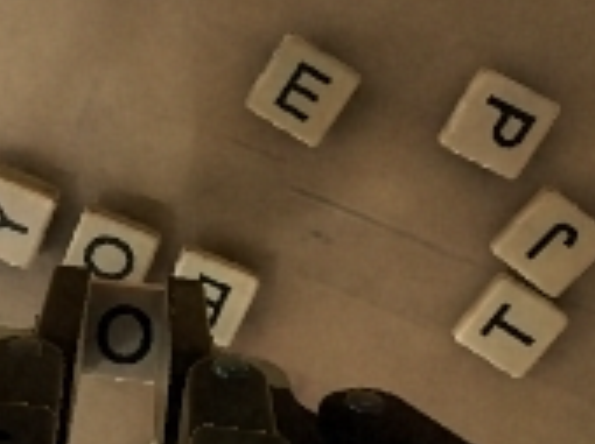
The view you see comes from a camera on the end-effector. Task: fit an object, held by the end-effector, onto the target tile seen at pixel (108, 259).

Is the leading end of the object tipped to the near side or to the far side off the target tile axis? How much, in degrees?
Can't tell exactly from this view: somewhere between 0° and 28° to the far side. A closer look or another angle would help.
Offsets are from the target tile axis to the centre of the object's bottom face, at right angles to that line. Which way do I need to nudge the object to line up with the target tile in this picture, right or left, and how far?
Left, 7.9 mm
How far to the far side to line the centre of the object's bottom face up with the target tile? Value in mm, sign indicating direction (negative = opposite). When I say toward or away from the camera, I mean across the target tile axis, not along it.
-0.7
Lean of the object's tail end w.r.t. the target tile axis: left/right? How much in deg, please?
Unclear from this view: probably between 17° left and 11° right. I'd look again from closer, or from another side.
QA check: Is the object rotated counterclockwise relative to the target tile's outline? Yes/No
Yes
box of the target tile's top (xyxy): [55, 207, 161, 310]
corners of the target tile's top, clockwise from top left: (84,207), (161,239), (131,310), (55,279)
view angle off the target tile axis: 21°
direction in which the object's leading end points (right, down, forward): [0.05, -0.11, 0.99]
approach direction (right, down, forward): [0.11, -0.26, 0.96]
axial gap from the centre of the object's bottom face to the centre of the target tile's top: 31.0 mm
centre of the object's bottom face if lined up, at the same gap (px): (87,311)
